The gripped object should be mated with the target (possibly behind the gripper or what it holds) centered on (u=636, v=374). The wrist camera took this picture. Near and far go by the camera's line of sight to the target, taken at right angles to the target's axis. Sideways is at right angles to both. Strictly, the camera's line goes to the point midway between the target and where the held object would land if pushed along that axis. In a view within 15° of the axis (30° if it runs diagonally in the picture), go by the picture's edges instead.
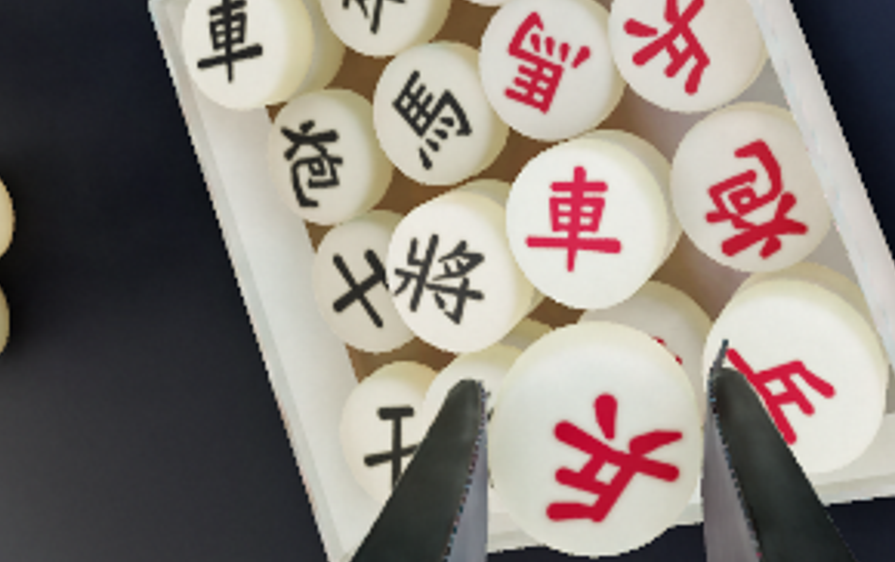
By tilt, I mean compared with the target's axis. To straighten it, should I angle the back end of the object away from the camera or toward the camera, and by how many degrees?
Away from the camera, 14 degrees
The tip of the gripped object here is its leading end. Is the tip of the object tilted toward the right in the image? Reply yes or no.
no
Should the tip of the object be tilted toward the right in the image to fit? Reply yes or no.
yes
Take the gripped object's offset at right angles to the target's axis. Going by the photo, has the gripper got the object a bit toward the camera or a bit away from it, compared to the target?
A bit toward the camera, 11 mm.
